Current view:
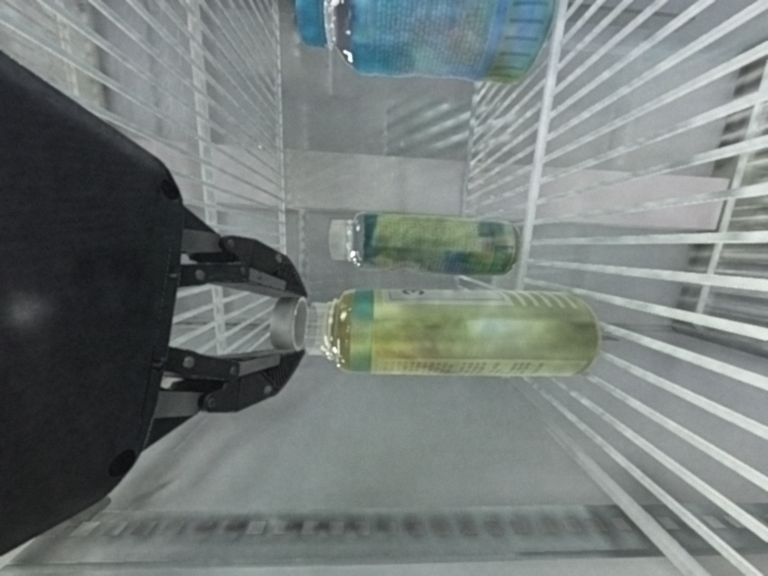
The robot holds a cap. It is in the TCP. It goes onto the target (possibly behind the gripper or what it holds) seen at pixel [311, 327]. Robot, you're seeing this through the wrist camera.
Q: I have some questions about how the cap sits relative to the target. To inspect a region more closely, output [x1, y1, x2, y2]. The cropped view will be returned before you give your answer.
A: [250, 280, 350, 380]
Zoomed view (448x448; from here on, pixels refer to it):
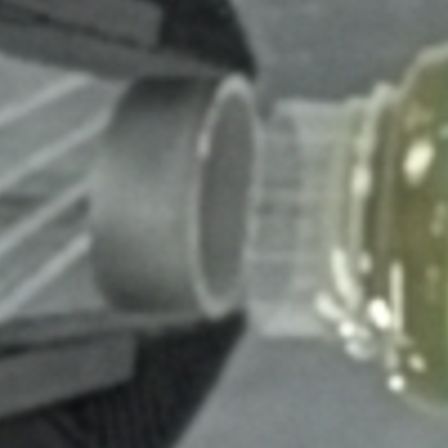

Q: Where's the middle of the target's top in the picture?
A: [275, 214]

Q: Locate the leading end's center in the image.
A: [230, 194]

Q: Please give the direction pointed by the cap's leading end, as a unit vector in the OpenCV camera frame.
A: [1.00, 0.04, 0.08]

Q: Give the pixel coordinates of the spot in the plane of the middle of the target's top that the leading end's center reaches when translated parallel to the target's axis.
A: [307, 196]

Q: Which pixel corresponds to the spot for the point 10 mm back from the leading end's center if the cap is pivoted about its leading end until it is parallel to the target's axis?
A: [169, 192]

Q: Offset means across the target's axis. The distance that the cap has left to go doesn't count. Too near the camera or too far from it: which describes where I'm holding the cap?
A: Too far from it.

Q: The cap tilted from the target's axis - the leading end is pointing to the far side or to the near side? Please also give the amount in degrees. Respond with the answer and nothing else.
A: 1° to the far side
